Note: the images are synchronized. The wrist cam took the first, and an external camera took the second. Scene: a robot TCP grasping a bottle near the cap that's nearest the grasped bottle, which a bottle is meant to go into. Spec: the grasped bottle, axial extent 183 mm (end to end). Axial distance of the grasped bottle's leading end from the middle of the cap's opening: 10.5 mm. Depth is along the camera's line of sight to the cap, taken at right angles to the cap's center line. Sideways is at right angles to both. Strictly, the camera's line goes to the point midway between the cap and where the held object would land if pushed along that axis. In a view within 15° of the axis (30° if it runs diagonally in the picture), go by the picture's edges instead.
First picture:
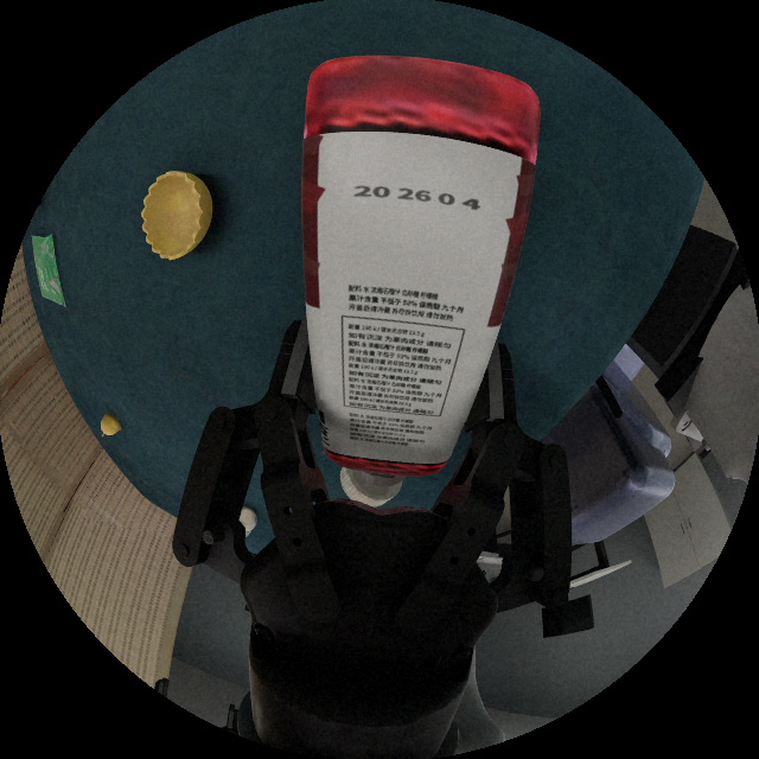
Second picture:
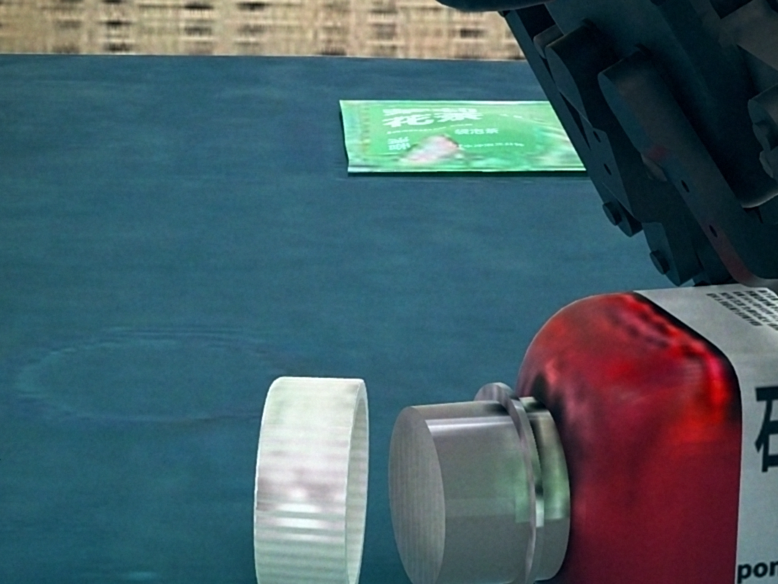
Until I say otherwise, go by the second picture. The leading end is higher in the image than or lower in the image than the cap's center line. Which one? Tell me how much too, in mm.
Lower, 0.6 mm
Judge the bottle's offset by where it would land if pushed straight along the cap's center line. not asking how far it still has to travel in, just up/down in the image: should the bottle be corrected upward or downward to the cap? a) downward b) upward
b
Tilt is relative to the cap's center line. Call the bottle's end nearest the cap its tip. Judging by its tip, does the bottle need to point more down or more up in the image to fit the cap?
up
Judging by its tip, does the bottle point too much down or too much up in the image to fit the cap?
down
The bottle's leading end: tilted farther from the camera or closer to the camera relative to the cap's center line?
Closer
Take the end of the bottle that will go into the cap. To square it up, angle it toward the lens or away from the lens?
Away from the lens
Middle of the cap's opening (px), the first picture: (376, 472)
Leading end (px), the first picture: (383, 464)
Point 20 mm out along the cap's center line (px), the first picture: (390, 457)
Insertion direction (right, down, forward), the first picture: [-0.44, 0.68, 0.59]
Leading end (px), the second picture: (415, 498)
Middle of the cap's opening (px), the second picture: (357, 492)
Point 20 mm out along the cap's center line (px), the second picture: (469, 497)
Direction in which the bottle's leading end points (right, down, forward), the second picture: [-0.95, 0.06, -0.29]
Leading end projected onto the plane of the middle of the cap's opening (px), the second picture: (357, 495)
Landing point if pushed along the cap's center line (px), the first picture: (376, 471)
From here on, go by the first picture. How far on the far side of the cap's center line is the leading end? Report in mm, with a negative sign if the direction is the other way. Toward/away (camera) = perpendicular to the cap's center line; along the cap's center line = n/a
+0.5
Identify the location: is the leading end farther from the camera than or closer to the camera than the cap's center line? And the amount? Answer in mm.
Farther, 0.5 mm
